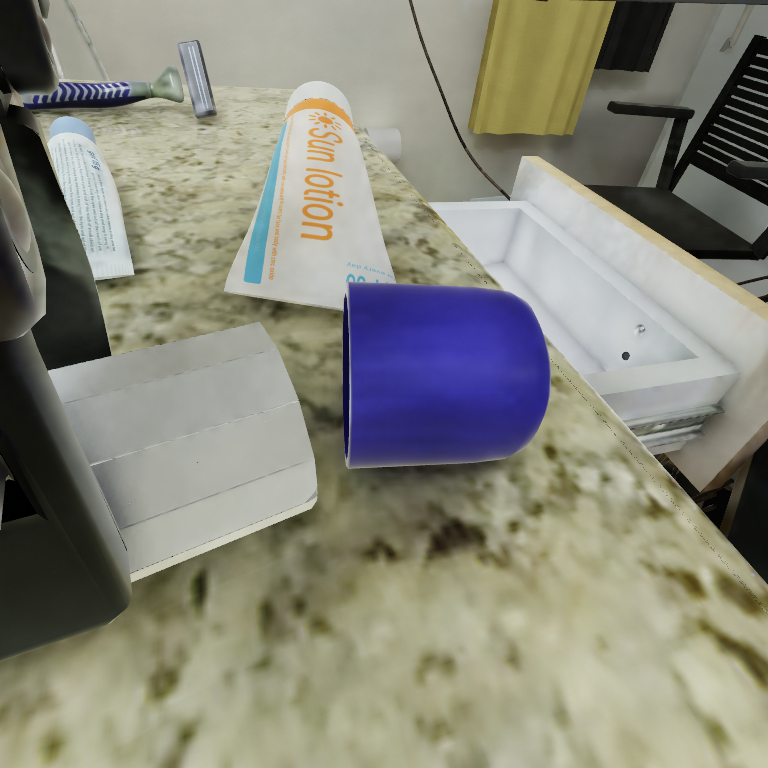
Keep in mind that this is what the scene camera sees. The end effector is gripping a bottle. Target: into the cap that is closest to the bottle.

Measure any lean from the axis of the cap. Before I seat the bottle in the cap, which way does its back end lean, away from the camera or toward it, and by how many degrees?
Toward the camera, by 17.0 degrees.
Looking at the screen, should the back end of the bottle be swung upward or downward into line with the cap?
upward
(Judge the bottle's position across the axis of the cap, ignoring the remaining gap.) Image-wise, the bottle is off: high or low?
Low
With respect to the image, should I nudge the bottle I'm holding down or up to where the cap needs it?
up
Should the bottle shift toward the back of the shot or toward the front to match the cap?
Toward the back
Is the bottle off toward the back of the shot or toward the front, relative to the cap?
Toward the front
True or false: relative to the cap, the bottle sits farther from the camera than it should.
False
